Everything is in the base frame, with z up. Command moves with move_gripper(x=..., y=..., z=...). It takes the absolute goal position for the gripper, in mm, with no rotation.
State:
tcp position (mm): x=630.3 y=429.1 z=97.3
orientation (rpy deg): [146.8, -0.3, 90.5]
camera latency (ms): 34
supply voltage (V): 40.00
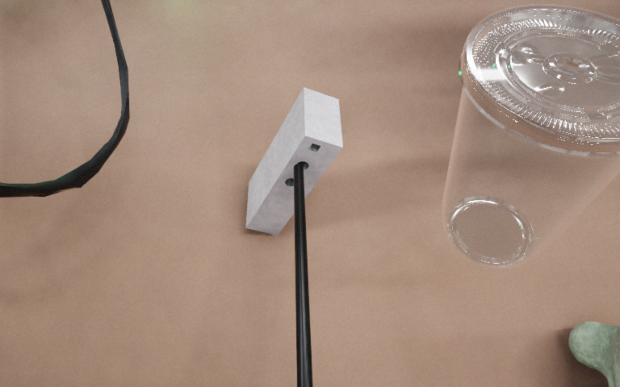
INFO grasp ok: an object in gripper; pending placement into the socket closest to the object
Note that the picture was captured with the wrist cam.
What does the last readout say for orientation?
[146.8, -0.3, 90.5]
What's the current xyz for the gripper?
x=630.3 y=429.1 z=97.3
